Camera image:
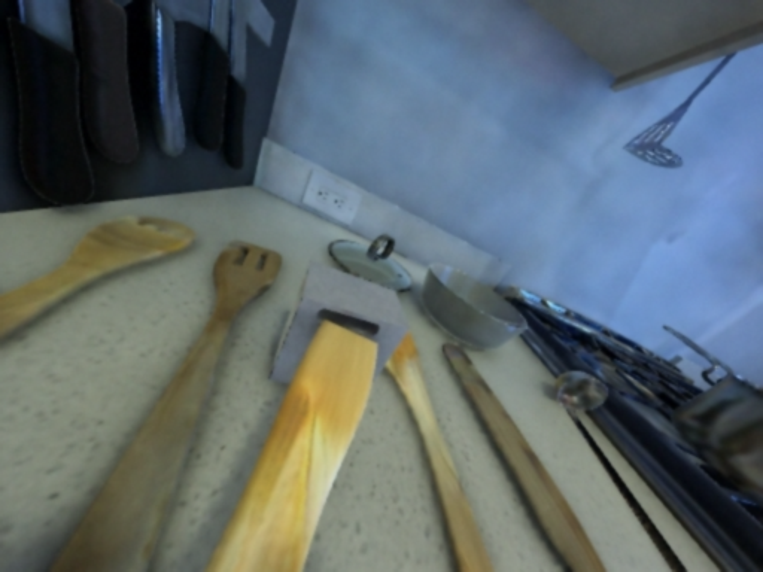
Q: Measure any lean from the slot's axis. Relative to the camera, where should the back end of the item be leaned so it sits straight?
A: Away from the camera
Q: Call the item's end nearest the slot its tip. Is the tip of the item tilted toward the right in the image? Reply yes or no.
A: yes
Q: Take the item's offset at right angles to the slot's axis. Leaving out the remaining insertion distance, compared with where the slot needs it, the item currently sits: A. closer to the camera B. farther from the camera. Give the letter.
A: B
